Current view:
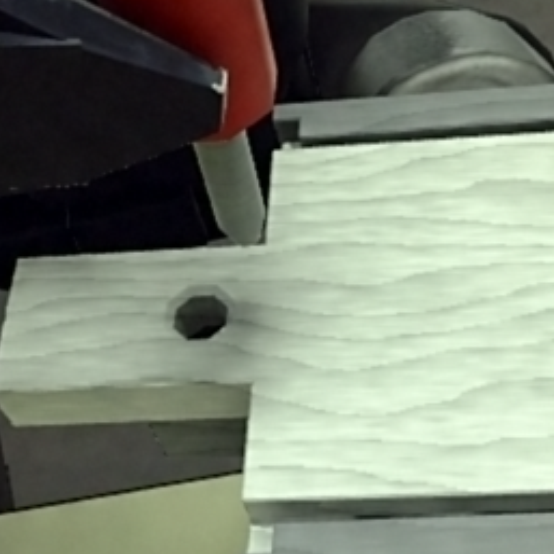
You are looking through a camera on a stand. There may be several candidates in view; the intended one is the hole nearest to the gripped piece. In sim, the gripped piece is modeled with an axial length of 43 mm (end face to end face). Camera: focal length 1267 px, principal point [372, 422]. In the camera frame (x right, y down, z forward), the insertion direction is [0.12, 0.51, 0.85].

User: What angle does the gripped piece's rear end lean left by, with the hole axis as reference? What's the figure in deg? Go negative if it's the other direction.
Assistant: -2

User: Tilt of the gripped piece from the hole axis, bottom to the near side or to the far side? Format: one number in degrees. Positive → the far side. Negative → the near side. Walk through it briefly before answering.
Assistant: Bottom at [247, 239]
30 mm back along its center line: [194, 45]
If it were straight, that would be at [187, 58]
The difference has a component of 10.9 px to the far side
At about 6.53 px/mm, that's 10.9 / 6.53 = 1.7 mm
Its rear end leans asin(1.7 / 30) = 3° that way, so its bottom points to the near side
Answer: -3

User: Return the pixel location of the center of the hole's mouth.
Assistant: [198, 313]

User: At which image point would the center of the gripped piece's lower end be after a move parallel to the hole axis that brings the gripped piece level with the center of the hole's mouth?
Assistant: [264, 290]

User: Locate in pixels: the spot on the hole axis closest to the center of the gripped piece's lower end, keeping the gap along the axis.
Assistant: [178, 262]
